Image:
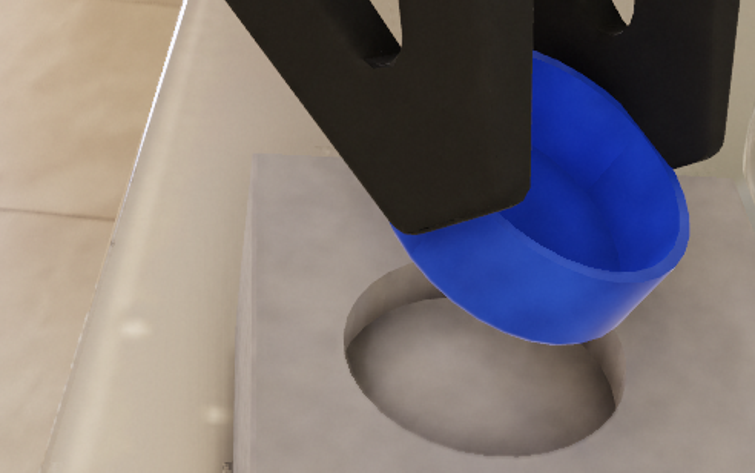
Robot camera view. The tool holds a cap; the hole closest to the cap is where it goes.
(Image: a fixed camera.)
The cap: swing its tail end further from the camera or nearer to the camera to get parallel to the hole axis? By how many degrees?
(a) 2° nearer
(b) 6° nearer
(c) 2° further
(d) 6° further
c

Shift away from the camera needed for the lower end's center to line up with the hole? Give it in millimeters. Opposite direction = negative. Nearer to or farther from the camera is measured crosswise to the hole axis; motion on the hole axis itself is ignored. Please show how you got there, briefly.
Lower end at [501, 228], hole at [486, 349]
Gap along the axis ≈ 26.4 mm
Pushed straight in, it lands at [462, 423]
Its miss has a component of 77.4 px nearer to the camera
Scale that way ≈ 6.43 px/mm
Offset = 77.4 / 6.43 = 12.0 mm
Answer: 12.0

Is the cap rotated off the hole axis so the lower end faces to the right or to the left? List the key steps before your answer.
Lower end at [501, 228]
10 mm back along its center line: [555, 163]
If it were straight, that would be at [517, 146]
The difference has a component of 40.9 px to the right
At about 10.5 px/mm, that's 40.9 / 10.5 = 3.9 mm
Its tail end leans asin(3.9 / 10) = 23° that way, so its lower end points to the left
Answer: Left
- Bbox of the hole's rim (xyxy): [343, 256, 626, 456]
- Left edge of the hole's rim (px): [346, 320]
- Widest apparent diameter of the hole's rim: 287 px
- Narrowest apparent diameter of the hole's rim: 195 px
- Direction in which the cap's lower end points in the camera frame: [-0.52, 0.70, 0.50]
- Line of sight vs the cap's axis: 54°
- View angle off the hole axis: 48°
